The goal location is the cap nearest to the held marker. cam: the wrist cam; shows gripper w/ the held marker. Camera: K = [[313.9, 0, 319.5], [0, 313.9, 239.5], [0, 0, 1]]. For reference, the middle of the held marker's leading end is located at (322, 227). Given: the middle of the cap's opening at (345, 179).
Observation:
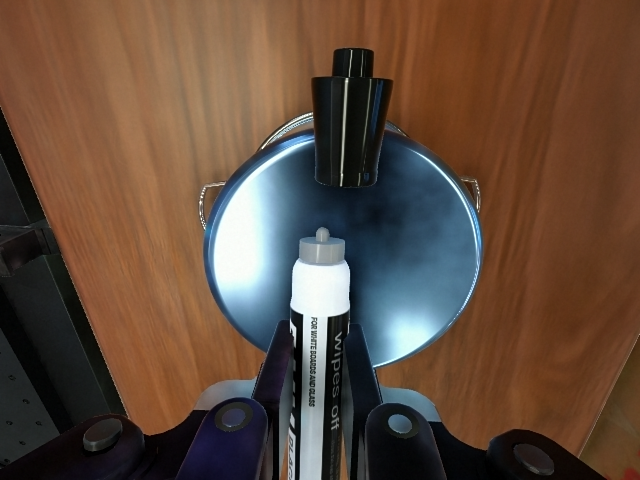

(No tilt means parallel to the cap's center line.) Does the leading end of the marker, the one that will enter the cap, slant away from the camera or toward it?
away

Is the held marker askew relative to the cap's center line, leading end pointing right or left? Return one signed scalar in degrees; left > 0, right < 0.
+0.6

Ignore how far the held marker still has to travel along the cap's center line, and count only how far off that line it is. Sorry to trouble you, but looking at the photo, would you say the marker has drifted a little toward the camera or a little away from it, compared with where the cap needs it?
away

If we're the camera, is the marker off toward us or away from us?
away from us

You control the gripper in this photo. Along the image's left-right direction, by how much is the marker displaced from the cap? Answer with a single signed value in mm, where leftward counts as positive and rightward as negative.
+5 mm

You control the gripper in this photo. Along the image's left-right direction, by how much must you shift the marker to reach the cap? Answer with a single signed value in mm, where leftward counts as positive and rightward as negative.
-5 mm

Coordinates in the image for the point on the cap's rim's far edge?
(344, 173)

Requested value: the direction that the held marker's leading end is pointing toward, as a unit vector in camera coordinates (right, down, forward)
[0.03, -0.98, -0.17]

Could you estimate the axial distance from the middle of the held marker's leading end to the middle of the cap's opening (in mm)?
14

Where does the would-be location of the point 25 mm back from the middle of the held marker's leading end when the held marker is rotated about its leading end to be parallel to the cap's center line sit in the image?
(320, 300)

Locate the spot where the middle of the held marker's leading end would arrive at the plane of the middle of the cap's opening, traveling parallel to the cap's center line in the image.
(324, 176)
